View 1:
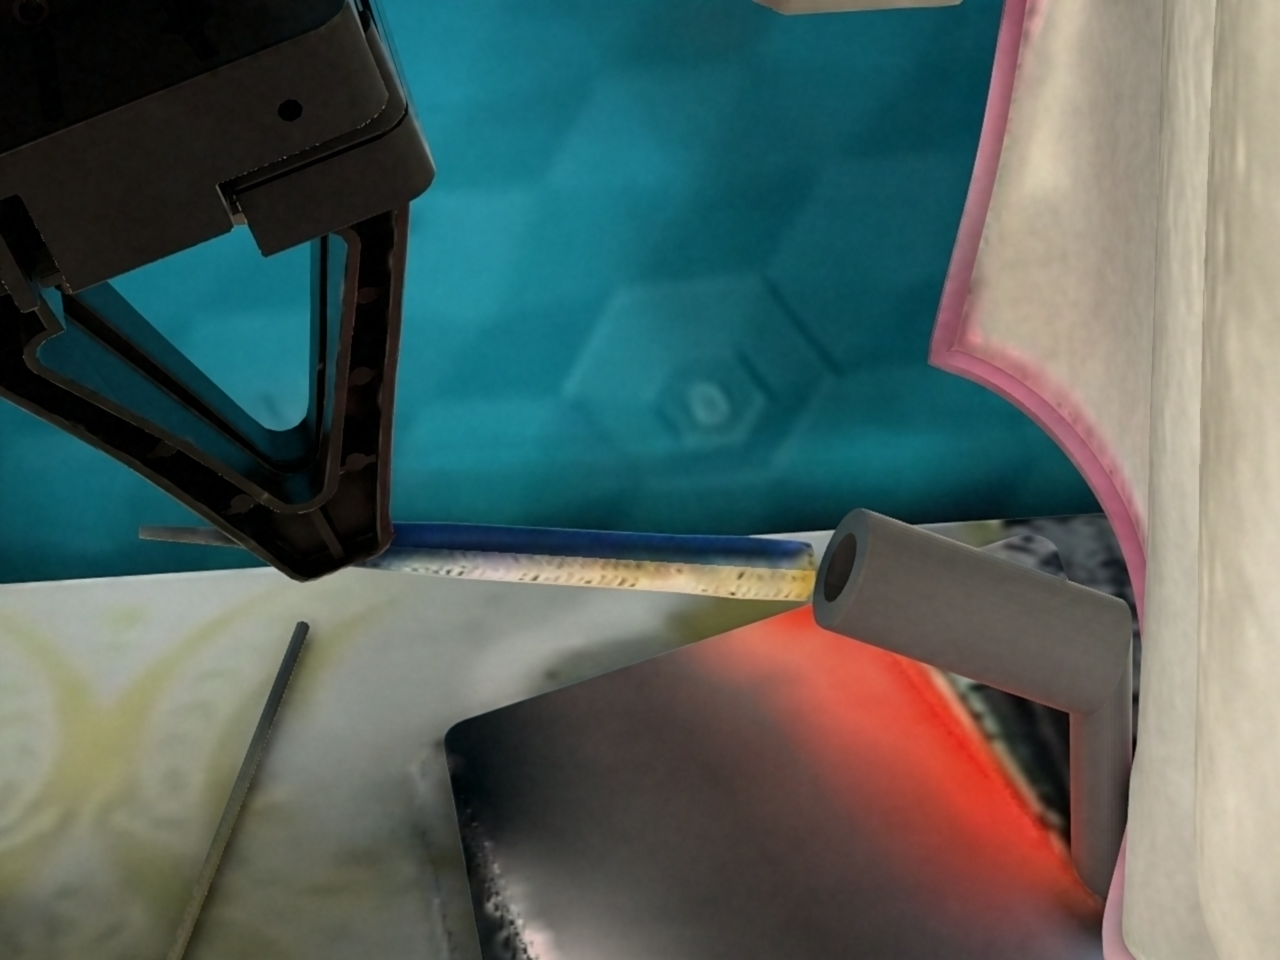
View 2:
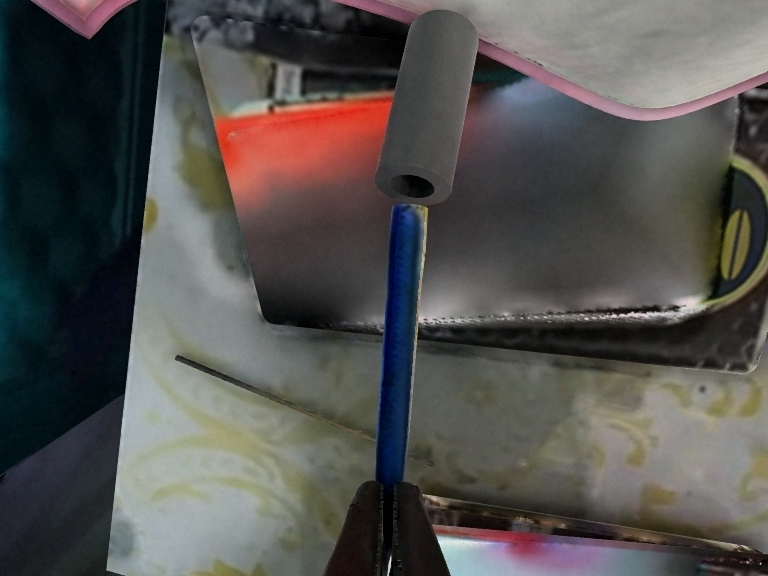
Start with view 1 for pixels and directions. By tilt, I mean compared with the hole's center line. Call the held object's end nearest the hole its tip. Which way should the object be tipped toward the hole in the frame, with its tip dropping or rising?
dropping
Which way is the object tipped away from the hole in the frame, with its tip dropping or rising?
rising
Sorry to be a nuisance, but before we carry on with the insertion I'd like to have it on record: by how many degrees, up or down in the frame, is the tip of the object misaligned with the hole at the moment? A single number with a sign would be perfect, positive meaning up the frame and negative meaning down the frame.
+15°
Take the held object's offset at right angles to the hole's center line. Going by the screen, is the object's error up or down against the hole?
The error is down on the screen.
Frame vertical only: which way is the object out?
Toward the bottom
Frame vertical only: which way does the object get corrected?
Toward the top
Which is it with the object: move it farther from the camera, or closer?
Move it closer to the camera, 0.6 mm.
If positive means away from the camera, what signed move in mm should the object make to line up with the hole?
-0.6 mm
